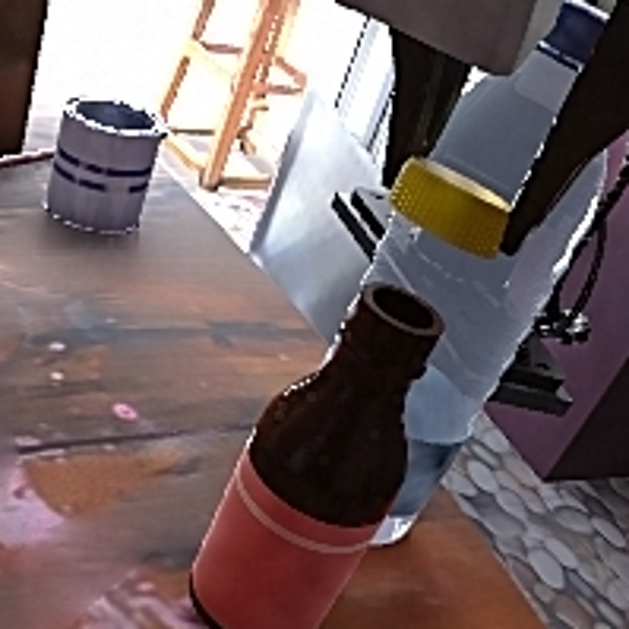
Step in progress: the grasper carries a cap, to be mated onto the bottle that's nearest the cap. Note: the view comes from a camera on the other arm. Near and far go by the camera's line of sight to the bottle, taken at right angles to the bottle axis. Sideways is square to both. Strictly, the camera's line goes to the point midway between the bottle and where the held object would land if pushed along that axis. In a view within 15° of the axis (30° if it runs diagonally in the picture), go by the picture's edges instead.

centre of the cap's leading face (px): (441, 228)
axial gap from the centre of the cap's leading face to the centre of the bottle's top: 27.5 mm
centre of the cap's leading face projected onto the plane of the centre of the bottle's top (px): (401, 310)
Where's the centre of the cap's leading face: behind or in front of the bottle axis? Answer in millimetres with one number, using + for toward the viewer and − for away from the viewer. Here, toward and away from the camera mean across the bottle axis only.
2.1
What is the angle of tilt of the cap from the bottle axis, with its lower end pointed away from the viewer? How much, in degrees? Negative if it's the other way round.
-10
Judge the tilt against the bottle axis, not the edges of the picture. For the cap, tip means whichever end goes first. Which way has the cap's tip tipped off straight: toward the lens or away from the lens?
Toward the lens, by 10°.
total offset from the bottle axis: 2.1 mm
